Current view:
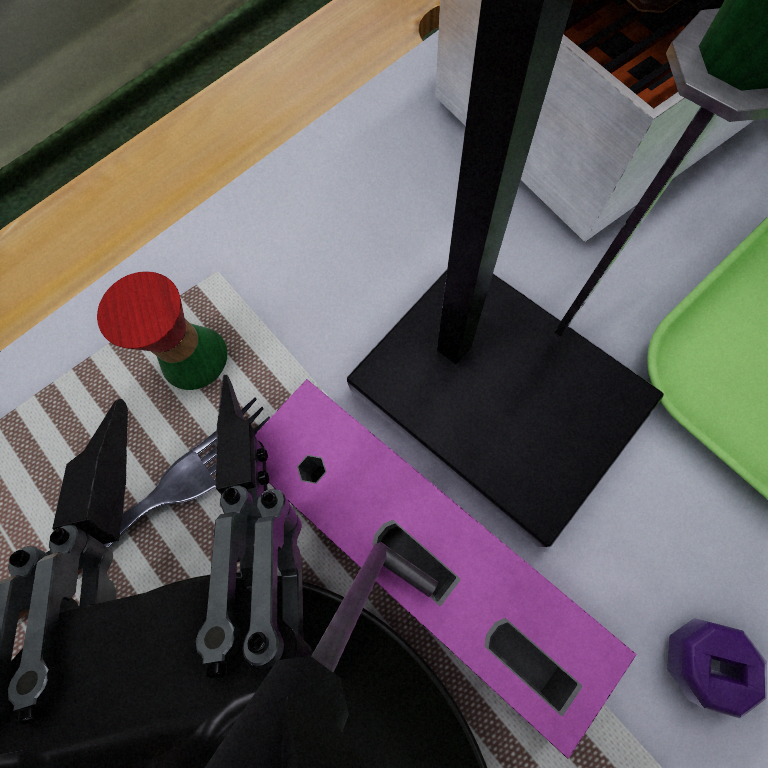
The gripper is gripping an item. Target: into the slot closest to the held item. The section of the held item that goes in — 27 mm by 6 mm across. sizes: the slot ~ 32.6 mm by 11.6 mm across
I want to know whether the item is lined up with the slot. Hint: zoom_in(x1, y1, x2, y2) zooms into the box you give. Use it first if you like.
zoom_in(270, 368, 670, 768)
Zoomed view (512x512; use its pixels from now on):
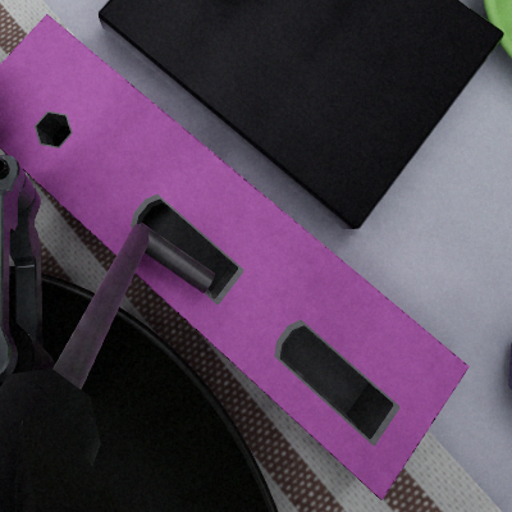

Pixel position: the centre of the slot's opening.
(184, 246)

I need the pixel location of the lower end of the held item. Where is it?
(171, 252)

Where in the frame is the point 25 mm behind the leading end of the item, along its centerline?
(158, 289)

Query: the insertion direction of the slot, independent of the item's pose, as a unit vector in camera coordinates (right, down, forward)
[0.05, 0.31, 0.95]

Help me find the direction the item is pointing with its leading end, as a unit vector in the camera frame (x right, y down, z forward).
[0.17, -0.03, 0.99]

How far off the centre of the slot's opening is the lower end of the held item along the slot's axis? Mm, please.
Unclear when looking along the axis: about 2 to 24 mm. A side view would help.

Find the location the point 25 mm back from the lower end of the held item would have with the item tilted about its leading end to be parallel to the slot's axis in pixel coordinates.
(170, 255)

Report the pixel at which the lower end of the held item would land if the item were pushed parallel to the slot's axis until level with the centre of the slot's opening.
(171, 252)

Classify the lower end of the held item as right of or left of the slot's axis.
Left

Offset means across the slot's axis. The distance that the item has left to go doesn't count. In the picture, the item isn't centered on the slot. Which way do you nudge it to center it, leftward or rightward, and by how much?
Rightward, 3.8 mm

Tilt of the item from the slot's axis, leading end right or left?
Right

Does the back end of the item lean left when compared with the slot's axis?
Yes

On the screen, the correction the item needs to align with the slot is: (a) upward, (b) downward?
(a) upward

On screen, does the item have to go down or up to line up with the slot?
Up

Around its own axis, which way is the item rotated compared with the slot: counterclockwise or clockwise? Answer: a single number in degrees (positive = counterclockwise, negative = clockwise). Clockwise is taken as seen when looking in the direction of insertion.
+6

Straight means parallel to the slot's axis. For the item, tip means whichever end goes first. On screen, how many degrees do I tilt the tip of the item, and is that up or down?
19°, down

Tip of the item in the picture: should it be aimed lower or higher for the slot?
lower
